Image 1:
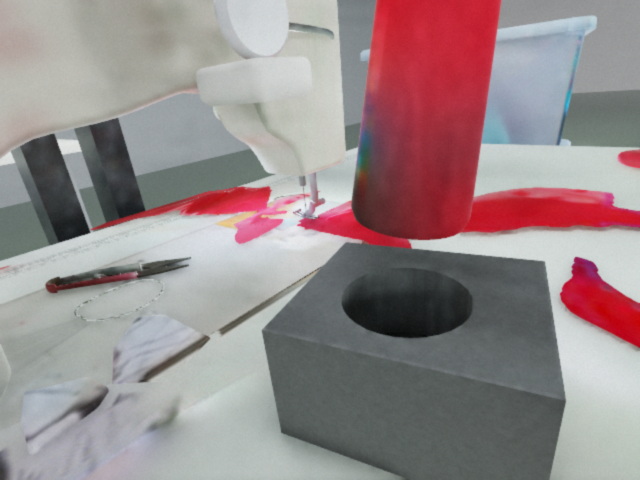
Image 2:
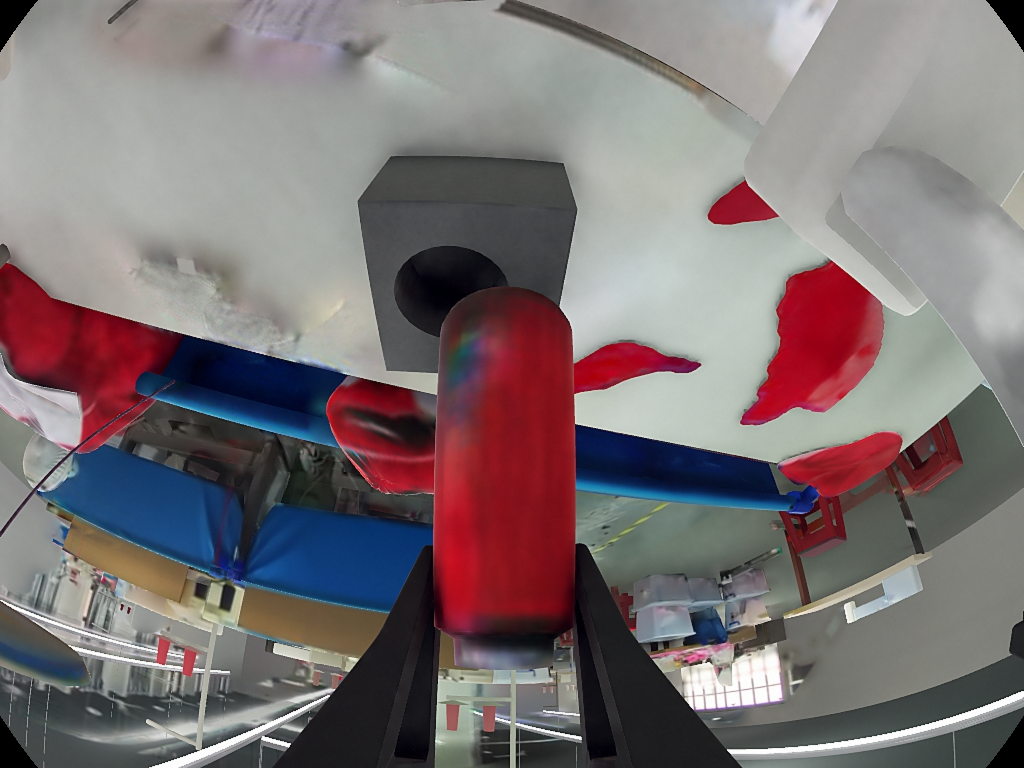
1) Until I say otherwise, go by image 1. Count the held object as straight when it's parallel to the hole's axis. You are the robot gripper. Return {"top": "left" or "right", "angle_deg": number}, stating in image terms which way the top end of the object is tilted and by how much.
{"top": "right", "angle_deg": 7.2}
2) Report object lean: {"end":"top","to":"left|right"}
{"end":"top","to":"right"}
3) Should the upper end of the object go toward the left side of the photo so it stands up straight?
Yes
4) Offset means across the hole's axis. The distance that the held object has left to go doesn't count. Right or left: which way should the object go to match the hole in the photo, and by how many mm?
Left, 1 mm
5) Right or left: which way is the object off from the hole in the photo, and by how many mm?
Right, 1 mm
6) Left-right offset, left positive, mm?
-1 mm
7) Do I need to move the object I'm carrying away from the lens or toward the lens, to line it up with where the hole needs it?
I need to move it toward the lens.
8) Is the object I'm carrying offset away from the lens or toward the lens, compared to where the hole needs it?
It's offset away from the lens.
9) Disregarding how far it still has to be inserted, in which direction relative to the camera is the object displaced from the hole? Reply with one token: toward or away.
away
